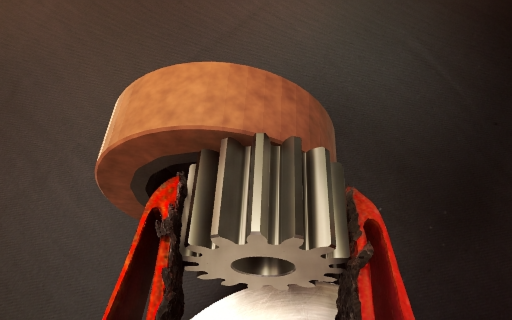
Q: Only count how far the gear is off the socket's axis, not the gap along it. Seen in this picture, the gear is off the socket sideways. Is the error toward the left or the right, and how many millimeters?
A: Toward the right, 13.6 mm
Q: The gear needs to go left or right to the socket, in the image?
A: Left
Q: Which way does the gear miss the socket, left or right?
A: right
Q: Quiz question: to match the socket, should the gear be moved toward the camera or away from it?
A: Away from it
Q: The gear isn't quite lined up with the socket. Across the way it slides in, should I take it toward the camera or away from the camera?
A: away
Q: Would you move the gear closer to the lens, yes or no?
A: No
